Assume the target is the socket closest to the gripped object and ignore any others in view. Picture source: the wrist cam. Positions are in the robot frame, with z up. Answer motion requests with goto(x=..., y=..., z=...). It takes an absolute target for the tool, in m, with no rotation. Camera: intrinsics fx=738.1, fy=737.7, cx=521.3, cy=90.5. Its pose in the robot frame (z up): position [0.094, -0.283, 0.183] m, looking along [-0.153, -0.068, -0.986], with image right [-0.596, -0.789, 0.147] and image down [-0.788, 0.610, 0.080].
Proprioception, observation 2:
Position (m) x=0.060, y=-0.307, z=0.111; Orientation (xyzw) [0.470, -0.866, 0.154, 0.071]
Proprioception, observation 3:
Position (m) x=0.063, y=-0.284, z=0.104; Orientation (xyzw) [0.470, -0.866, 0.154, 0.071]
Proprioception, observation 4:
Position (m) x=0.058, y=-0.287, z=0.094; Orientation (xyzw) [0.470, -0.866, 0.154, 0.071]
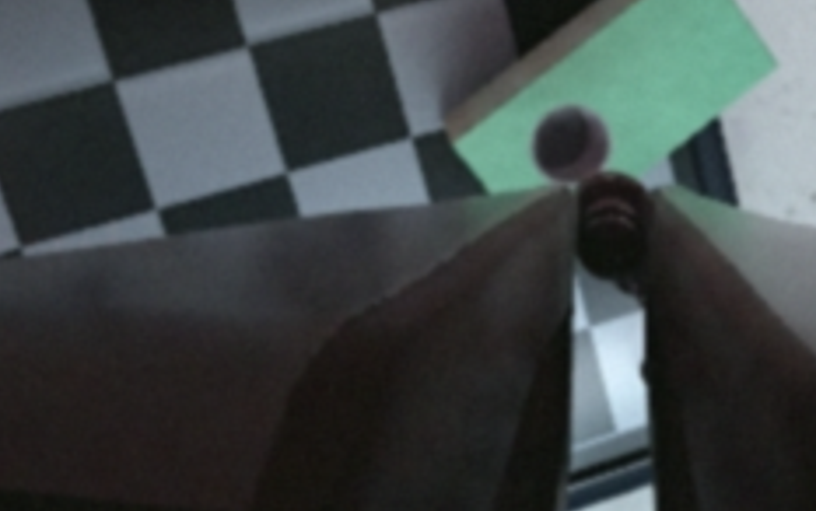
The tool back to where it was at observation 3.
goto(x=0.063, y=-0.284, z=0.104)
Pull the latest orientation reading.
[0.470, -0.866, 0.154, 0.071]
